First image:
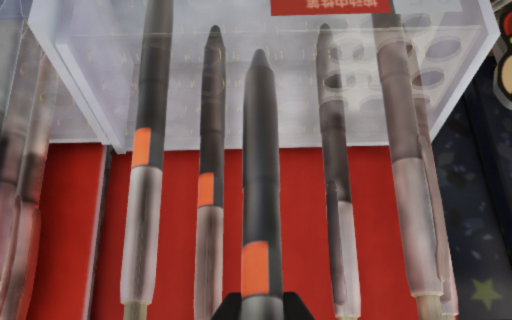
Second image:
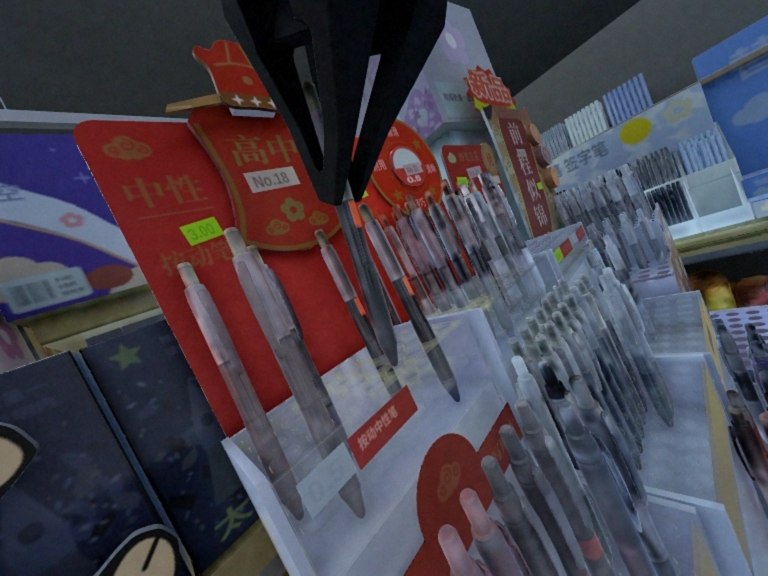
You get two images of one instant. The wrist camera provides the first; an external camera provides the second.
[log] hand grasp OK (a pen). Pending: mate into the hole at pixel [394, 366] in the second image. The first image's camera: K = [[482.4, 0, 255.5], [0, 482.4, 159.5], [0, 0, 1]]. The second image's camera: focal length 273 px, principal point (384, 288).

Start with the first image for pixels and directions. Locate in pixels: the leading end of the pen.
(259, 51)
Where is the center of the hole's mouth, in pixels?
(250, 56)
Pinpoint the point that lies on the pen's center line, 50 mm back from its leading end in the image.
(260, 166)
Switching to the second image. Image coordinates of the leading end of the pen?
(395, 365)
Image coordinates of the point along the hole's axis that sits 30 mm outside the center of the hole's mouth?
(373, 319)
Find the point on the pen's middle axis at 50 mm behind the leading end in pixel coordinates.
(368, 279)
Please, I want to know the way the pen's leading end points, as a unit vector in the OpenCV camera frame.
[0.29, 0.94, 0.18]
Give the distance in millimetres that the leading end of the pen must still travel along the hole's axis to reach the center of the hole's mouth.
2.6 mm
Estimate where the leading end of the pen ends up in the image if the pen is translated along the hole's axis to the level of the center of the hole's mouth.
(397, 369)
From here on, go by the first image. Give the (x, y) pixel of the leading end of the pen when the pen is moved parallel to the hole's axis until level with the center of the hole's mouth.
(259, 45)
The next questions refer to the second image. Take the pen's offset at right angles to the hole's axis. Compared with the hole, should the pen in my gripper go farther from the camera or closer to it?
It should go farther from the camera.
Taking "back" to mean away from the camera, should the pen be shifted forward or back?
back
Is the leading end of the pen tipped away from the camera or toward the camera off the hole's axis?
Away
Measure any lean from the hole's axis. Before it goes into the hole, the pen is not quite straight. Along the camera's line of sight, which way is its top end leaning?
Toward the camera
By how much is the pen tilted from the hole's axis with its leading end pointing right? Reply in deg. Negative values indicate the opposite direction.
-6.4
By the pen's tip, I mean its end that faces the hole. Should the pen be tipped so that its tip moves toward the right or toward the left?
Its tip should move toward the right.
